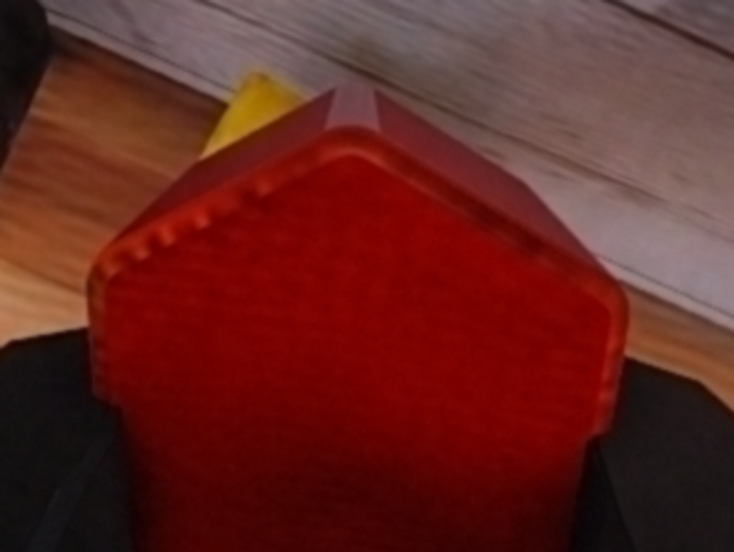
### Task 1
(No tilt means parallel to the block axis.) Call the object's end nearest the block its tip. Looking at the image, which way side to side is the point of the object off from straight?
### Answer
Right

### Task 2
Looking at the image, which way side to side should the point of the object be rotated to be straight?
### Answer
Left

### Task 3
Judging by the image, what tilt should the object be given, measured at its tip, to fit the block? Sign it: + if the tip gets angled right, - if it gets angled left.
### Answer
-2°

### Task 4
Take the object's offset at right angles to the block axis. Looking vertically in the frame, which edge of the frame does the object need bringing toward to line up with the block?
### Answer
The top edge

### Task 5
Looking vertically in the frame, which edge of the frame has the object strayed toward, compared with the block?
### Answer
The bottom edge

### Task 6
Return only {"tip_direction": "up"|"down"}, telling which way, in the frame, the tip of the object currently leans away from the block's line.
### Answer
{"tip_direction": "up"}

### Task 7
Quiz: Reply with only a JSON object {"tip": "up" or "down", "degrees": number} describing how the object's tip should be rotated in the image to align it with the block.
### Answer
{"tip": "down", "degrees": 18}

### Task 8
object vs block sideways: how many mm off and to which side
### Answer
7 mm, right
